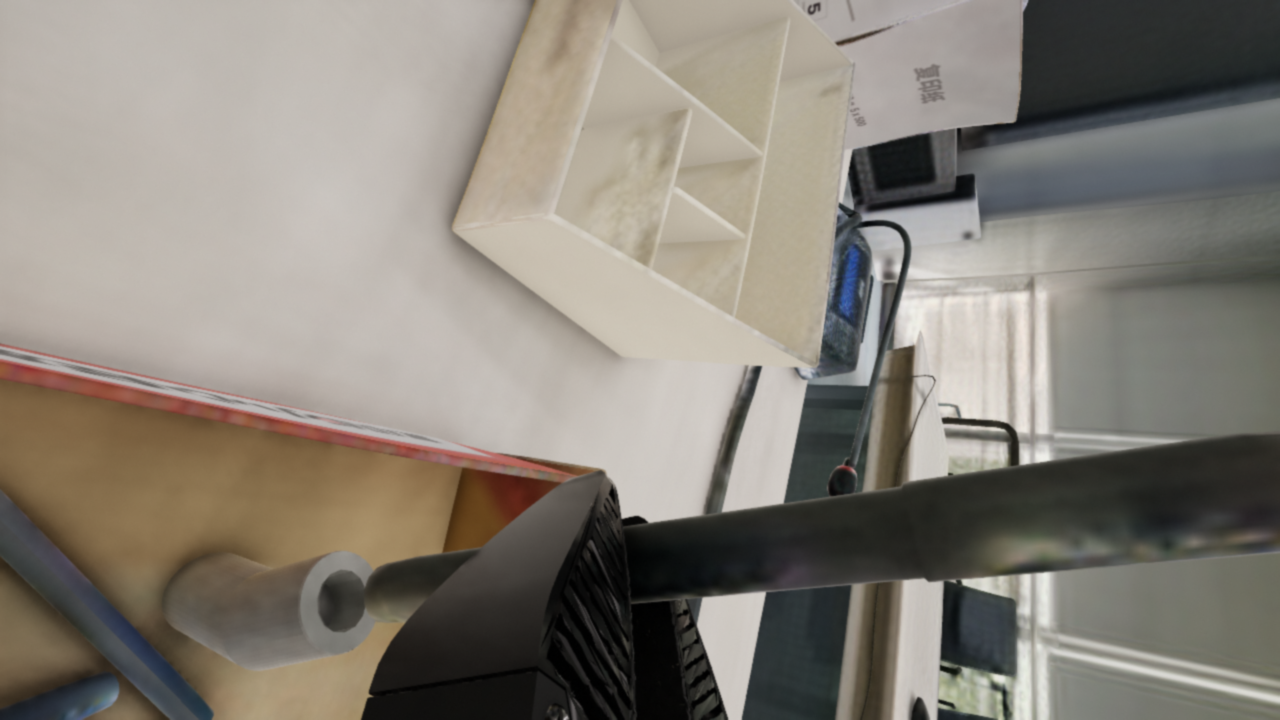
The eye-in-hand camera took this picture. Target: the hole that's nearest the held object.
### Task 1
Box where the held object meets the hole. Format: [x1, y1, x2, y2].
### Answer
[210, 430, 500, 720]
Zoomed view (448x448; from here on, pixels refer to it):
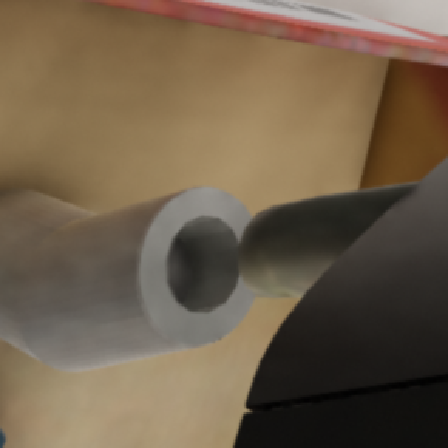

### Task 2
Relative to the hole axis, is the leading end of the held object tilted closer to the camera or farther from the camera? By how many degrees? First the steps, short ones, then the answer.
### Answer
If it were straight, the held object would be seen about 45° from end-on
It's seen about 41° from end-on
Its back end leans 45 - 41 = 4° closer to the camera, so its leading end points farther from the camera
=> 4° farther

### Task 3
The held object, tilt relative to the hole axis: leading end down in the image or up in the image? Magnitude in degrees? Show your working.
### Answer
Leading end at (266, 251)
10 mm back along its center line: (313, 246)
If it were straight, that would be at (316, 239)
The difference has a component of 5.8 px down in the image
At about 6.77 px/mm, that's 5.8 / 6.77 = 0.9 mm
Its back end leans asin(0.9 / 10) = 5° that way, so its leading end points up in the image
=> 5° up

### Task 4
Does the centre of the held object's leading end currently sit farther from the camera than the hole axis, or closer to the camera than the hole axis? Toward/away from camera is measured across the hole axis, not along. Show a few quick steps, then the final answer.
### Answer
Leading end at (266, 251), hole at (205, 263)
Gap along the axis ≈ 20.5 mm
Pushed straight in, it lands at (170, 275)
Its miss has a component of 36.0 px closer to the camera
Scale that way ≈ 5.13 px/mm
Offset = 36.0 / 5.13 = 7.0 mm
=> Closer

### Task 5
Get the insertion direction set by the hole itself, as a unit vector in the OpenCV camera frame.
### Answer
[-0.91, 0.31, 0.30]
